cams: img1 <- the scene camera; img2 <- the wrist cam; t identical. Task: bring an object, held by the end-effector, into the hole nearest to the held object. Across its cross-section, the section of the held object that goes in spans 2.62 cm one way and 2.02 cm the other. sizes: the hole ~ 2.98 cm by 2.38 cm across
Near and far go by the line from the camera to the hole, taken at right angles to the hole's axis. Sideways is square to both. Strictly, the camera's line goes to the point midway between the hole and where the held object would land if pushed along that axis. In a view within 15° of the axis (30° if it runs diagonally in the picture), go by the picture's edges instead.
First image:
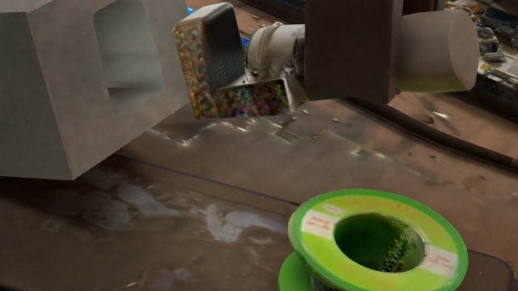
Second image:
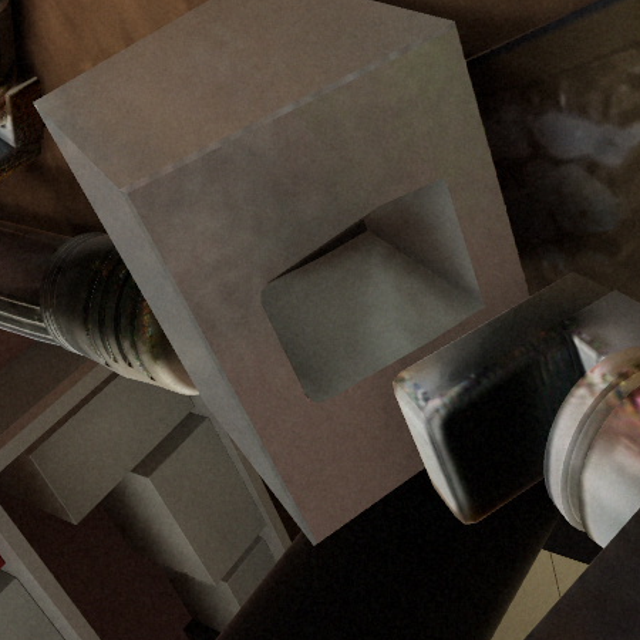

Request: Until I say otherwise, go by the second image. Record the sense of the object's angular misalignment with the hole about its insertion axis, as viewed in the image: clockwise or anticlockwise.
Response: clockwise
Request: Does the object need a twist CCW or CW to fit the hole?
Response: It needs a 2° twist CCW.
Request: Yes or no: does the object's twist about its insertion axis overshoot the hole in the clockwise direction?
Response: Yes
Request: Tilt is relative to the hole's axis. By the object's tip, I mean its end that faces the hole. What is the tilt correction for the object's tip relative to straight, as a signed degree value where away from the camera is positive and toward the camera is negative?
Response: -6°
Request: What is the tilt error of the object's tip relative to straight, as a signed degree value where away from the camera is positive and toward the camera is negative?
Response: +6°
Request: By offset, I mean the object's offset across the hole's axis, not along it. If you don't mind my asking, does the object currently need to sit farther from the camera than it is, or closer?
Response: closer
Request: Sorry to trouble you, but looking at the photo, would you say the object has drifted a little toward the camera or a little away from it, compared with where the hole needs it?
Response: away
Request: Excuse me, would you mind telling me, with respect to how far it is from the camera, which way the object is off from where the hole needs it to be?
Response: Too far from the camera
